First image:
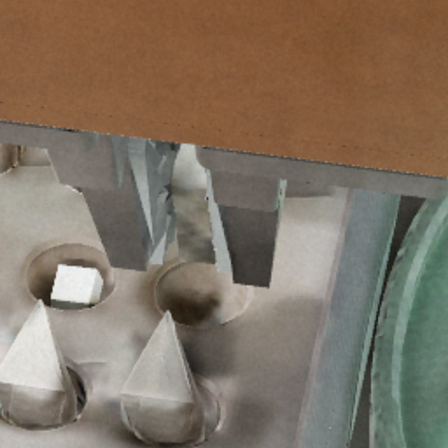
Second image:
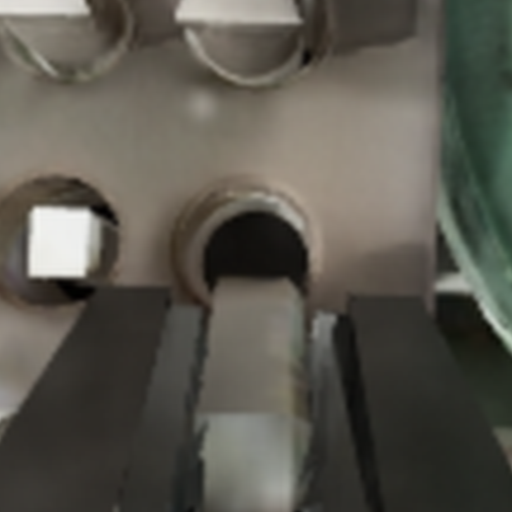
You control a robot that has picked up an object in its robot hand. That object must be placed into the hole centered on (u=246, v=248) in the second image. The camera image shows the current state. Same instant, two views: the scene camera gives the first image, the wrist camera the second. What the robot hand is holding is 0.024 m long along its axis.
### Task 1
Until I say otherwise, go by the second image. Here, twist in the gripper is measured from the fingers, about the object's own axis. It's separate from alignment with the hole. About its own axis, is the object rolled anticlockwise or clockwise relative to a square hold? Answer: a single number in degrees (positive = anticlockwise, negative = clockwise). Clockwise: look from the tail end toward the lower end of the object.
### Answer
2

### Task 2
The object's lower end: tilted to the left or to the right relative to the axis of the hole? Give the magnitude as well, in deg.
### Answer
0°

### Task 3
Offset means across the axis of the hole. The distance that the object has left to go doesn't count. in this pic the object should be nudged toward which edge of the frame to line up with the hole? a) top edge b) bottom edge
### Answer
a

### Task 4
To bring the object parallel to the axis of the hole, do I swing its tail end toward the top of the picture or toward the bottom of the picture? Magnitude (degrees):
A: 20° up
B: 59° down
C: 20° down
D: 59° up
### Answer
A

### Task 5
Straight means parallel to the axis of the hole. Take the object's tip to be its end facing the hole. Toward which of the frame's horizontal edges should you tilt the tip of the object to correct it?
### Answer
Toward the bottom edge

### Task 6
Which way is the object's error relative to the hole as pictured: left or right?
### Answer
Right
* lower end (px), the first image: (206, 241)
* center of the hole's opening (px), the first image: (201, 289)
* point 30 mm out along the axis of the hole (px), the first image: (201, 127)
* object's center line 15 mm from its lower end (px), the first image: (201, 193)
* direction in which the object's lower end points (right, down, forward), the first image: [0.14, 0.39, 0.91]
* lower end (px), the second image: (259, 315)
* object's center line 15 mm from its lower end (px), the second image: (255, 400)
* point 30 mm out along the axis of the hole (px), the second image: (232, 218)
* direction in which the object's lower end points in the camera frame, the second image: [0.02, -0.26, 0.97]
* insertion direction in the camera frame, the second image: [0.03, 0.09, 1.00]
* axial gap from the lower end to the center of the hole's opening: 16 mm
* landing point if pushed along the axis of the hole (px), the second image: (262, 316)
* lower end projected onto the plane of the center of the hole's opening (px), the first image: (206, 324)
